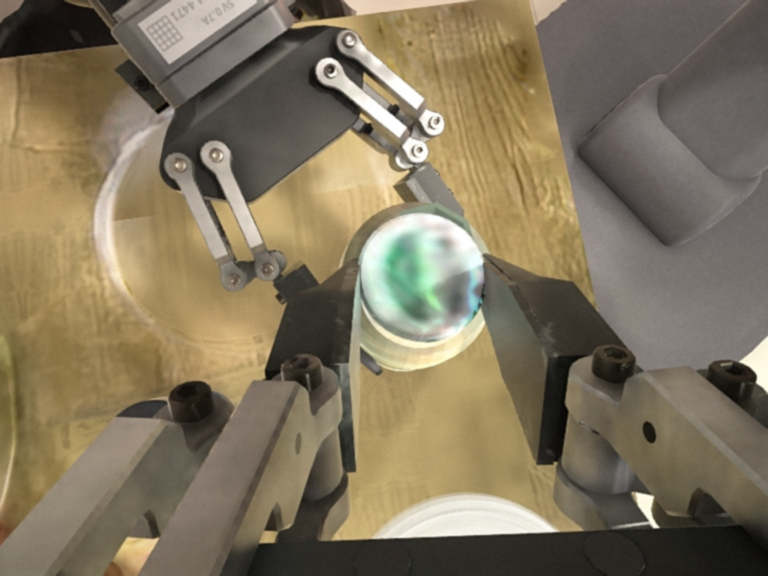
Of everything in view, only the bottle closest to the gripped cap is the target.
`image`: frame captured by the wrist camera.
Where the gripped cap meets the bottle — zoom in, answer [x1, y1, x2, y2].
[260, 130, 590, 460]
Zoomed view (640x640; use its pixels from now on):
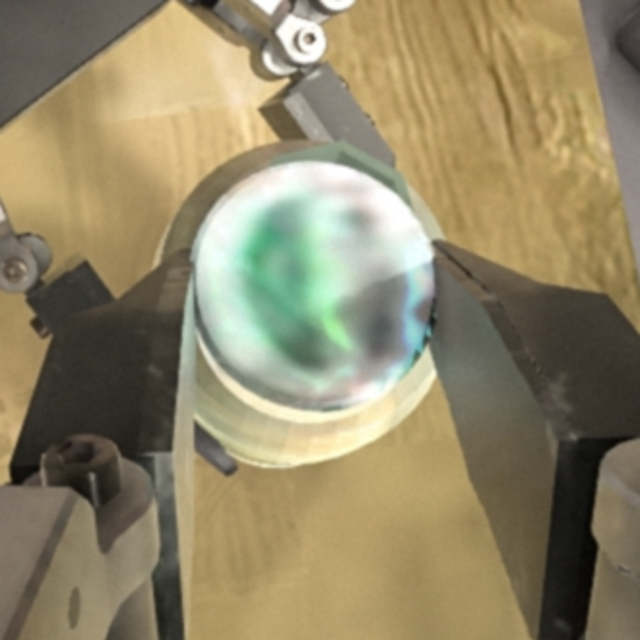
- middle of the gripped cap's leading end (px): (307, 307)
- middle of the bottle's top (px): (331, 227)
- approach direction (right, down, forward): [-0.03, 0.15, 0.99]
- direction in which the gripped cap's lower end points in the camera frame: [0.00, 0.21, 0.98]
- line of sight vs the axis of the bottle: 15 deg
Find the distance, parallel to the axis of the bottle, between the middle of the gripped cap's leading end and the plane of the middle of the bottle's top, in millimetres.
Can't tell exactly from nearly end-on: roughly 0 to 11 mm. A side view would settle it.
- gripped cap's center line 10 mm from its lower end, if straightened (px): (314, 294)
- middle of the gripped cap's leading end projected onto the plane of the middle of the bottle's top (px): (304, 311)
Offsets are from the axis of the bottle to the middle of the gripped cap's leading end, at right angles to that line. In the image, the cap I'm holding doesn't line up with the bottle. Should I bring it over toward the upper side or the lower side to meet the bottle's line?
upper
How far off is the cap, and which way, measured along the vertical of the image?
11.7 mm toward the bottom
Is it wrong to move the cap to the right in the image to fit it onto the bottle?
No
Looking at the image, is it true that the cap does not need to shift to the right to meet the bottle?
No
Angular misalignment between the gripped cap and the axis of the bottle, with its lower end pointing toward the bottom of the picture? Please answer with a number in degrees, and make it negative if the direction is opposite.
3
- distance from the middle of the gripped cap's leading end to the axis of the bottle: 12.3 mm
